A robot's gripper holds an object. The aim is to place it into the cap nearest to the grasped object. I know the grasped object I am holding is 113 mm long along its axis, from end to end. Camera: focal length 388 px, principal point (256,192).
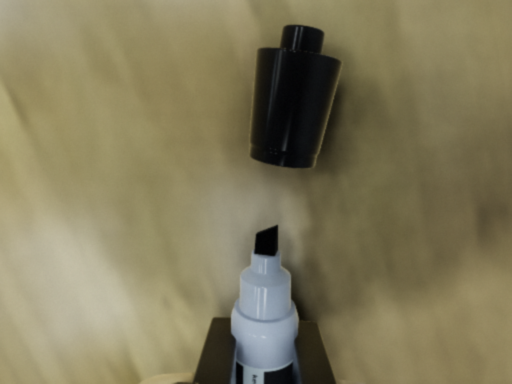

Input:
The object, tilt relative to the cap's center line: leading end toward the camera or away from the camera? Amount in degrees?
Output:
toward, 1°
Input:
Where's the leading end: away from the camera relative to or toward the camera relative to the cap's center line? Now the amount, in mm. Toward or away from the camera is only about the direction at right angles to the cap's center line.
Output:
toward, 3.1 mm
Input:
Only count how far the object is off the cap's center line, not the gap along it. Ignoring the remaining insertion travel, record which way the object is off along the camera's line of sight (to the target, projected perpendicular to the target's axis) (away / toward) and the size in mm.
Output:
Toward, 3.1 mm
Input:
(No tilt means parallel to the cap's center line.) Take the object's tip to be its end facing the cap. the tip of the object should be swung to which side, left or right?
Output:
right
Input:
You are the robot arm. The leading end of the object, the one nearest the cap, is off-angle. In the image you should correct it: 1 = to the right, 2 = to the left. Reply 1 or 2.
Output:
1
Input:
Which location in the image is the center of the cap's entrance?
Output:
(281,160)
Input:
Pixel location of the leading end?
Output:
(270,225)
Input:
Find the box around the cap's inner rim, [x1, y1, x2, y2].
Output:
[253, 154, 309, 167]
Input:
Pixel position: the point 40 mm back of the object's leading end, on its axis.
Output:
(266,373)
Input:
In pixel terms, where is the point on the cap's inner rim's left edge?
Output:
(253,156)
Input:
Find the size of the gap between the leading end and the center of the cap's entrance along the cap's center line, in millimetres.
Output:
14.5 mm
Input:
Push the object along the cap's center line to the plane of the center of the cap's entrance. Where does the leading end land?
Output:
(281,163)
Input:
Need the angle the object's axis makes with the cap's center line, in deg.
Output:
8°
